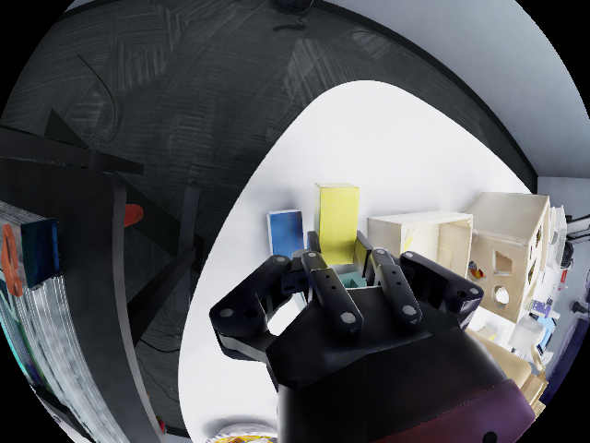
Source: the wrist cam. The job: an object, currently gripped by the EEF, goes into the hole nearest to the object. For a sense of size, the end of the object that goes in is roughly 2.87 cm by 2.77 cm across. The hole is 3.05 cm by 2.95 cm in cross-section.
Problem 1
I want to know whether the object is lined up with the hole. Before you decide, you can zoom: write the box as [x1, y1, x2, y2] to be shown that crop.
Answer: [200, 130, 420, 350]
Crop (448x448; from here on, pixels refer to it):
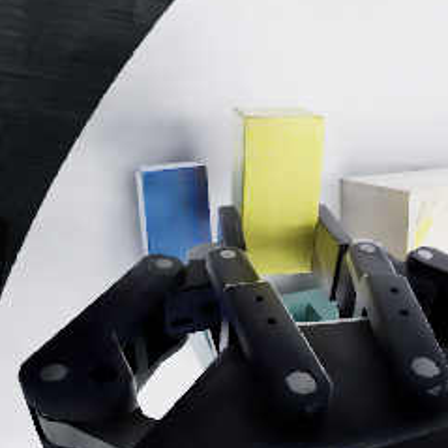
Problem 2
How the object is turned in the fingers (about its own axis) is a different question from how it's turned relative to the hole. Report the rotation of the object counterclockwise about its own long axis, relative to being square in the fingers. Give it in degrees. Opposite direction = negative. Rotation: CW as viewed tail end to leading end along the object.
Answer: 2
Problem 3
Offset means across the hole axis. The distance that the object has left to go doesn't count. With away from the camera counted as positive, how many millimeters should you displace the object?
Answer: 4.0 mm
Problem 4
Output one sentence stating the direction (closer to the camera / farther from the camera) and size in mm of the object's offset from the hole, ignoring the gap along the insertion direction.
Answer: The object is 4.0 mm closer to the camera.
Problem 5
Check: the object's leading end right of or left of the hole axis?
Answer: Left
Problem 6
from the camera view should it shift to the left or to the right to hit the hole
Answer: to the right
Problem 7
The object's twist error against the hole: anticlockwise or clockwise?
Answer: The twist error is clockwise.
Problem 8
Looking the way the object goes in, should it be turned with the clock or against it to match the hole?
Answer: Against it
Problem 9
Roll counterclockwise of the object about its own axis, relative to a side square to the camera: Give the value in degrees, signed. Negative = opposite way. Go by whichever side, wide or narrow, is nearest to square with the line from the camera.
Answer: 14
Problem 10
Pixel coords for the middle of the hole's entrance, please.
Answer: [292, 325]
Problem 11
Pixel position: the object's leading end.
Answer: [268, 259]
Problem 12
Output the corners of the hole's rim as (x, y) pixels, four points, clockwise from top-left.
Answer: [250, 313], [308, 301], [337, 337], [273, 353]
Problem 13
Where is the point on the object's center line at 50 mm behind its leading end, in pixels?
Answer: [274, 136]
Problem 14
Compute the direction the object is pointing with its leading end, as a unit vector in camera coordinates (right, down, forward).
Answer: [0.01, 0.96, 0.30]
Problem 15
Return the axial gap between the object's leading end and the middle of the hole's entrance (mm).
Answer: 36.2 mm
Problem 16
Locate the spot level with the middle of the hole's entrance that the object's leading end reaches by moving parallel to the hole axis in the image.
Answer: [263, 328]
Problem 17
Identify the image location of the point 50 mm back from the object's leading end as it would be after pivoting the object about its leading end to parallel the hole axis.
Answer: [274, 138]
